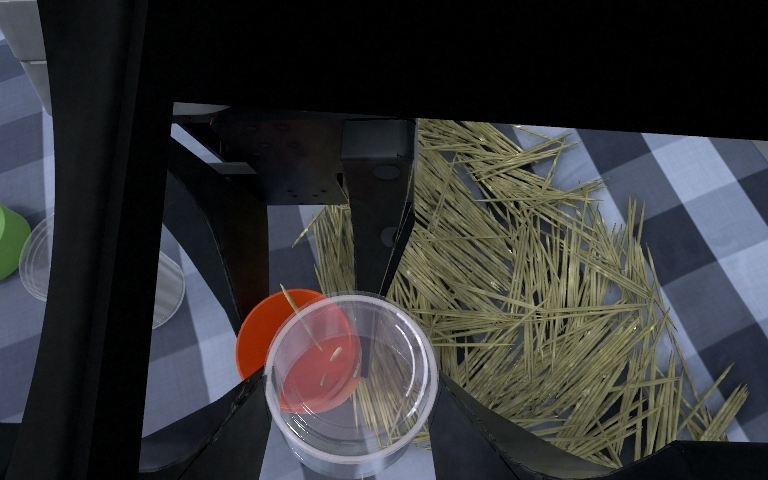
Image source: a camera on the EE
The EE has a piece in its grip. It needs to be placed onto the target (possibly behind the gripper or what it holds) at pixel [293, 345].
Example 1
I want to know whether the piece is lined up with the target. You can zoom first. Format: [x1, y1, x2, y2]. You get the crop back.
[100, 80, 500, 480]
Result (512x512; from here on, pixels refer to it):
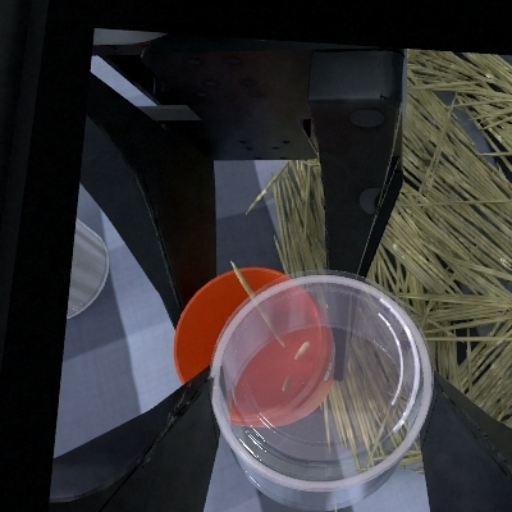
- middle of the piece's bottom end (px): (320, 409)
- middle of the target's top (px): (247, 339)
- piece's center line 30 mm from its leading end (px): (323, 368)
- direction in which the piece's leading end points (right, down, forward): [-0.07, 0.57, 0.82]
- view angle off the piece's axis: 17°
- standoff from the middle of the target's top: 13.8 mm
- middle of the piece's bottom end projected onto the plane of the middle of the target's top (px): (327, 413)
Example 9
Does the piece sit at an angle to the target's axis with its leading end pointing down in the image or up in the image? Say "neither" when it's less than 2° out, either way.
down
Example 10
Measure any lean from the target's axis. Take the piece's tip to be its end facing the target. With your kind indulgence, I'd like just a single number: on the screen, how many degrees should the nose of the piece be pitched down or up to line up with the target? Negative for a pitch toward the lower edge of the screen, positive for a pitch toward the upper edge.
+12°
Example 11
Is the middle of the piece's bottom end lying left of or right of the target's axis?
right
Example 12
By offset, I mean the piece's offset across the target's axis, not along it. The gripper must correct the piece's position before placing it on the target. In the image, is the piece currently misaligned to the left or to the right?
To the right
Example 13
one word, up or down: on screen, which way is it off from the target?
down
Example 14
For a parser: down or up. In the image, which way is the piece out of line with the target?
down
